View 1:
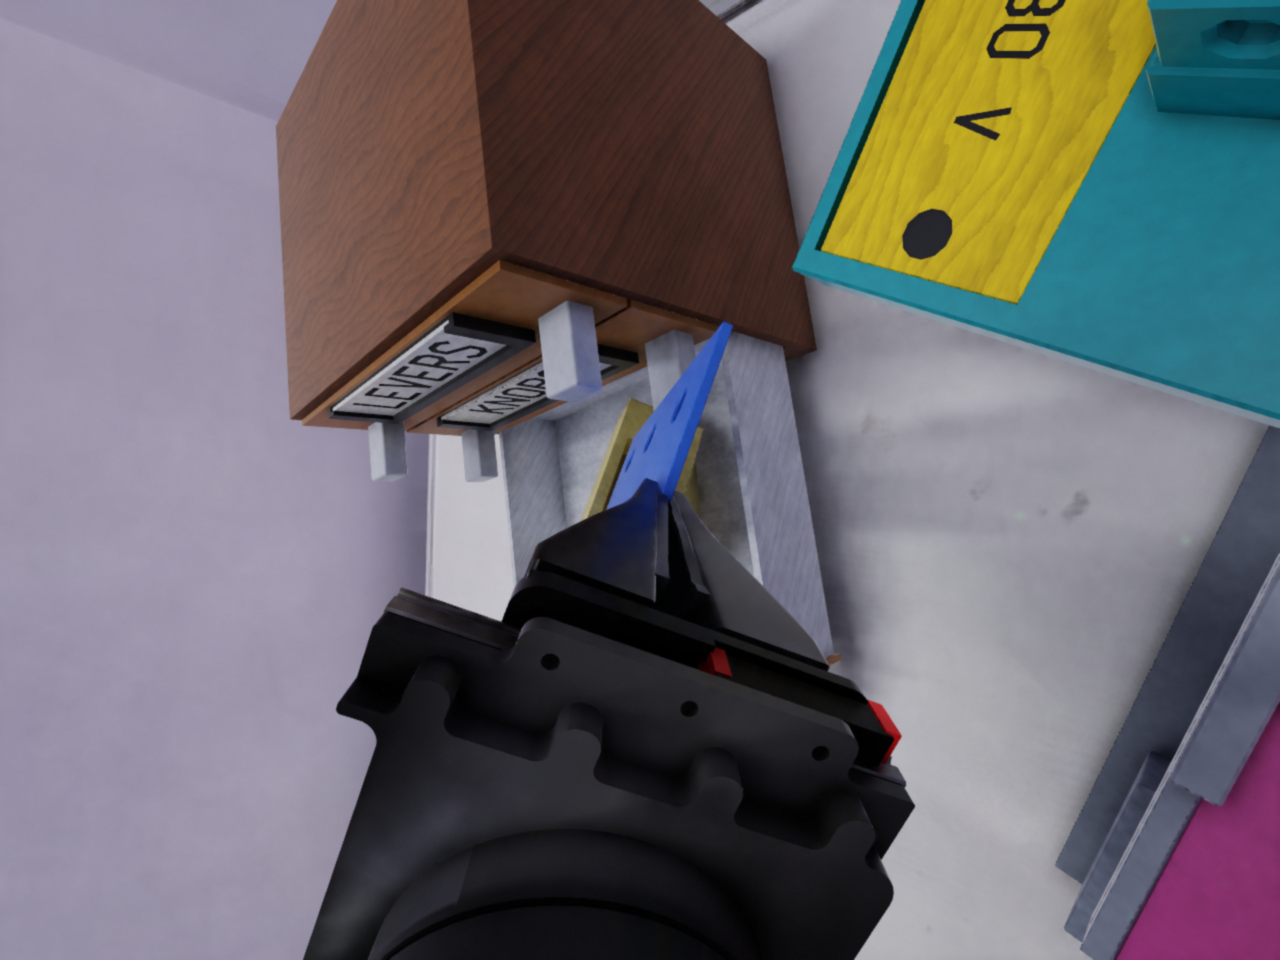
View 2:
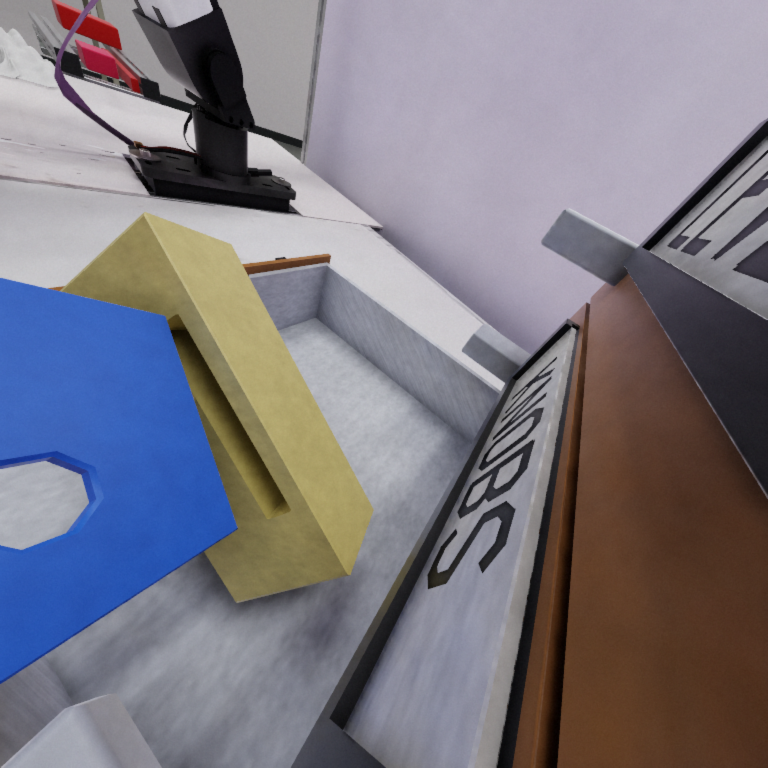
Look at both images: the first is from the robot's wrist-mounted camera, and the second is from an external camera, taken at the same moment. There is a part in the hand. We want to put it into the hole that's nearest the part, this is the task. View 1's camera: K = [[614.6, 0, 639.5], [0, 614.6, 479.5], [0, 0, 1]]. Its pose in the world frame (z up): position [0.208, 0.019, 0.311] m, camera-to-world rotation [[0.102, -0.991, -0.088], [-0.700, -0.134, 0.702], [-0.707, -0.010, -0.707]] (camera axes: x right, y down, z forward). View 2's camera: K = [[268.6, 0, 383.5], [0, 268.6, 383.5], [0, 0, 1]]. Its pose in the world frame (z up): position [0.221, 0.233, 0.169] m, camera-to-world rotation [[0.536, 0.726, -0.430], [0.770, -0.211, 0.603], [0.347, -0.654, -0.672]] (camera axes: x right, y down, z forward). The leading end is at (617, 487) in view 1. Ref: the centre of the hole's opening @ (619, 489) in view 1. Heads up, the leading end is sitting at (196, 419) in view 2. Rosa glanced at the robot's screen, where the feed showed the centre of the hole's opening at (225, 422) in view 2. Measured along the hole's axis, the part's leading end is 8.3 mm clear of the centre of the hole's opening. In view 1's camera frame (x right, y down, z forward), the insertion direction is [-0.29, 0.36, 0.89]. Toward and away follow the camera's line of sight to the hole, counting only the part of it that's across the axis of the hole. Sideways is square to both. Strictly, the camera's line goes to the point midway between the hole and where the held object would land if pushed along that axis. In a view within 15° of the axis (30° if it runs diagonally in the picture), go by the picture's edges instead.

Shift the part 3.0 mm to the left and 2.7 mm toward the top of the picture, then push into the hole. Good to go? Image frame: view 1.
Not yet. That move goes the wrong way. Tilt the part's tail end 5.4° to the right and 11.9° toward the top of the picture, pivoting on its leading end. Move the part 3.0 mm to the right and 2.7 mm toward the top of the picture. Then slide it straight in.
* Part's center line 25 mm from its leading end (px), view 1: (626, 479)
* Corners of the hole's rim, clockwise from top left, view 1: (628, 437), (643, 443), (609, 545), (592, 538)
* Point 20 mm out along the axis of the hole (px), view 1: (630, 474)
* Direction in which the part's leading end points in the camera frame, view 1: [-0.19, 0.16, 0.97]
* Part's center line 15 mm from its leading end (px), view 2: (116, 429)
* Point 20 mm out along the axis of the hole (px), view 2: (146, 459)
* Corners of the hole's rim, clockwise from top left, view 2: (154, 329), (177, 312), (291, 511), (267, 519)
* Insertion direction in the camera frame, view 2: [0.20, -0.22, 0.95]
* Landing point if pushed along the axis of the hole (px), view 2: (224, 408)
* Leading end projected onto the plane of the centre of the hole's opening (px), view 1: (613, 493)
